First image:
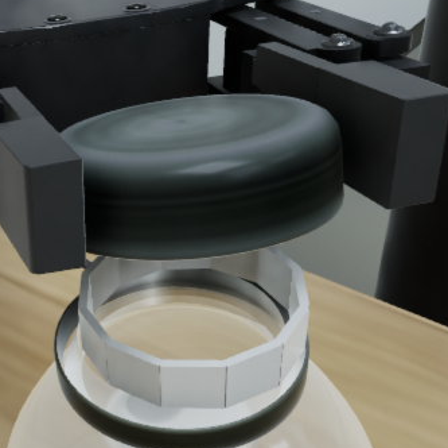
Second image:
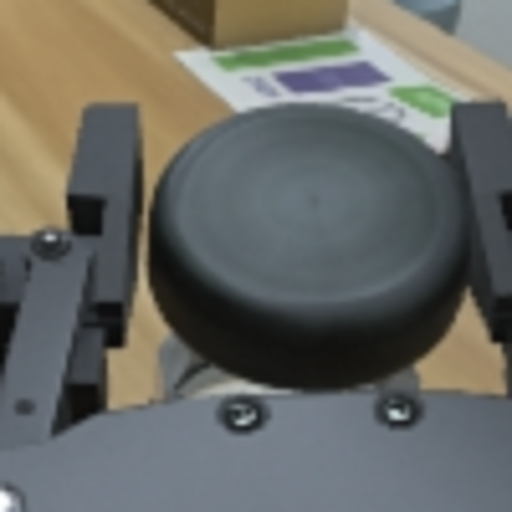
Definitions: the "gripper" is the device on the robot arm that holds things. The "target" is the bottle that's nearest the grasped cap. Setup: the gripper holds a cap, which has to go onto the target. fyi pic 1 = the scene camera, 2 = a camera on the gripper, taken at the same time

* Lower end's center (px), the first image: [186, 208]
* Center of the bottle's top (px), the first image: [187, 289]
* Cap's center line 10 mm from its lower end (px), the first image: [182, 142]
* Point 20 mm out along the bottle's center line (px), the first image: [187, 184]
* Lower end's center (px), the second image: [306, 267]
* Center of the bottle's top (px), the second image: [290, 367]
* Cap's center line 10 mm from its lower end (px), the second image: [312, 215]
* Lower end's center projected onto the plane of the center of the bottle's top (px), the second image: [292, 365]
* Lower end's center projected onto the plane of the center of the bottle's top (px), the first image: [187, 291]
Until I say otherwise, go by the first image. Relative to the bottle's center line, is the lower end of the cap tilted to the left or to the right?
Right
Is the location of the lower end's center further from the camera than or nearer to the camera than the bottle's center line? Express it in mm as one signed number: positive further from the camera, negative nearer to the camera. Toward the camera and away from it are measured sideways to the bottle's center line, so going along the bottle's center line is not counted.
-0.6
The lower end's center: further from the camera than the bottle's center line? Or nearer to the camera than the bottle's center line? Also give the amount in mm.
0.6 mm nearer
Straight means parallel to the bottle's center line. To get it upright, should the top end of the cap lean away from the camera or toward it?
toward
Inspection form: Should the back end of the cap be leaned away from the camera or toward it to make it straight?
The back end should be leaned 16.5° toward the camera.
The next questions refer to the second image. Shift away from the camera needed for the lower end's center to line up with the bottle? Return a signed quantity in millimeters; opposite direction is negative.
-0.5
